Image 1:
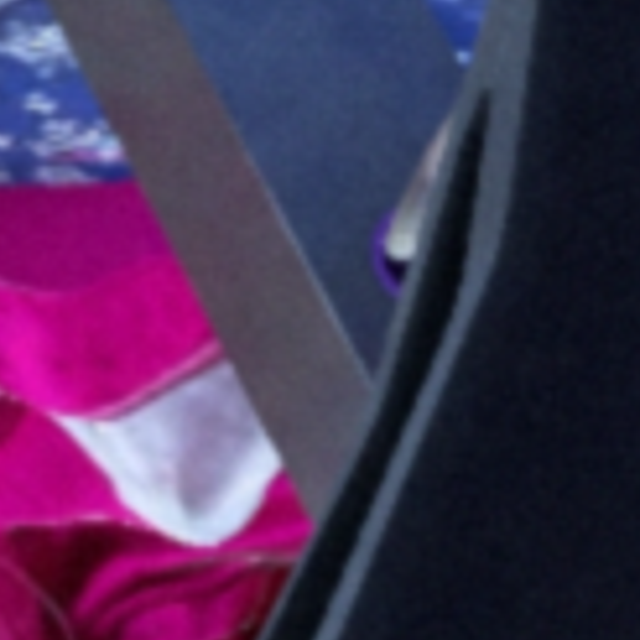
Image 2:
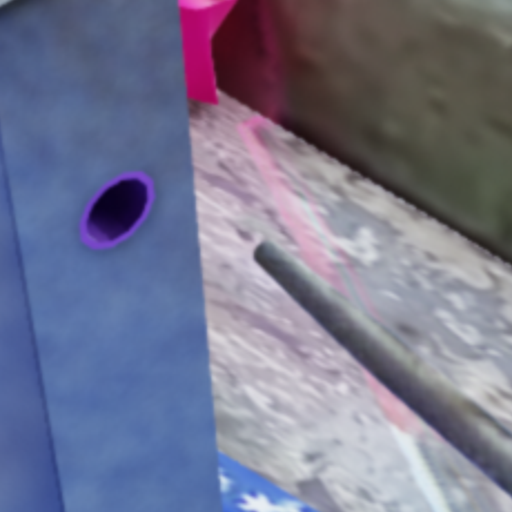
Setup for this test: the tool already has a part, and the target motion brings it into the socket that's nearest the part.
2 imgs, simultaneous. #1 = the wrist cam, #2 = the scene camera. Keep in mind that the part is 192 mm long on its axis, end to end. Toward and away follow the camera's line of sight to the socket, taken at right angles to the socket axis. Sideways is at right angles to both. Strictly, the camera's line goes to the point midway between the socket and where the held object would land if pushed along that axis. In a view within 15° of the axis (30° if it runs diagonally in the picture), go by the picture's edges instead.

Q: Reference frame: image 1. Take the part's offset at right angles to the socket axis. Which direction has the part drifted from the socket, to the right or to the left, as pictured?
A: It has drifted to the left.
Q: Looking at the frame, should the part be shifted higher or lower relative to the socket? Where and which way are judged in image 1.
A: Higher
